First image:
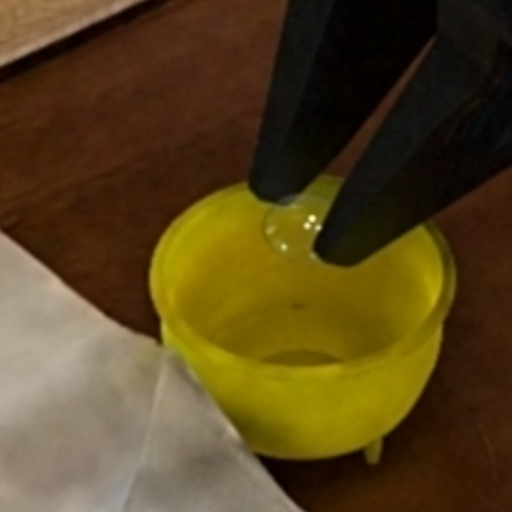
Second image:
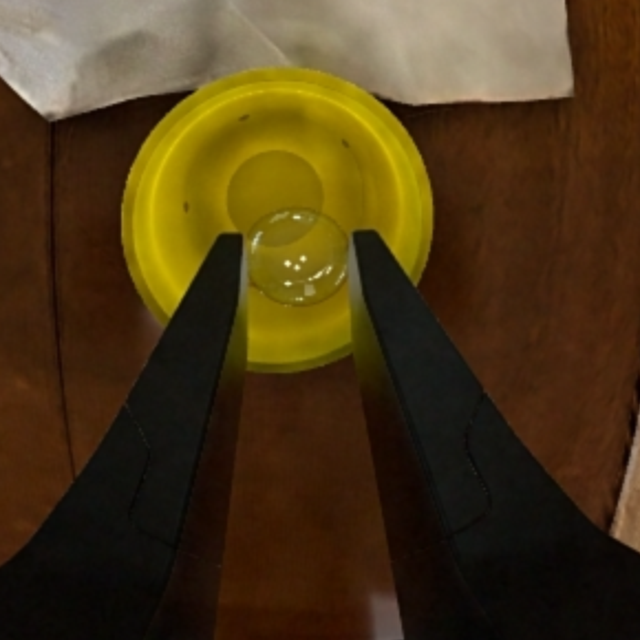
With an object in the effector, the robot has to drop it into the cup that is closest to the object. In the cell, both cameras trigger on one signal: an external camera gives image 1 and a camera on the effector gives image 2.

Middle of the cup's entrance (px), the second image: (278, 229)

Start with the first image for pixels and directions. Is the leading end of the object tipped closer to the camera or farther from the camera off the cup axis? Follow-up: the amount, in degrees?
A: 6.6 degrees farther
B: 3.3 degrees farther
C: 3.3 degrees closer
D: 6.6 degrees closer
D
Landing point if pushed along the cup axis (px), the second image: (295, 246)
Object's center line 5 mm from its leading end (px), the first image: (309, 221)

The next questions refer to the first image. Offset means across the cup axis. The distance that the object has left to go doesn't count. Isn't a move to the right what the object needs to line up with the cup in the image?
No

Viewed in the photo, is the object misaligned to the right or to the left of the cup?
Right
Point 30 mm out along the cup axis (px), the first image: (301, 156)
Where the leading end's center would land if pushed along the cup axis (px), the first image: (306, 256)
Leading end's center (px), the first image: (306, 242)
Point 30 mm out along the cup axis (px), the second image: (285, 278)

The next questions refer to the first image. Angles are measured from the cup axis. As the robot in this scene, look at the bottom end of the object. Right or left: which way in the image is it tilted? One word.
left

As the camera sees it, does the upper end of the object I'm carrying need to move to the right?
No

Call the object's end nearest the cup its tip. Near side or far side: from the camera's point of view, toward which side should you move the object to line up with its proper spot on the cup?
Near side

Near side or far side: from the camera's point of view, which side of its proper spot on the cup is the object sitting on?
Far side
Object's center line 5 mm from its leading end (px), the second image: (299, 263)
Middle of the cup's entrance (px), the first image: (302, 271)
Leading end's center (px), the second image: (296, 251)
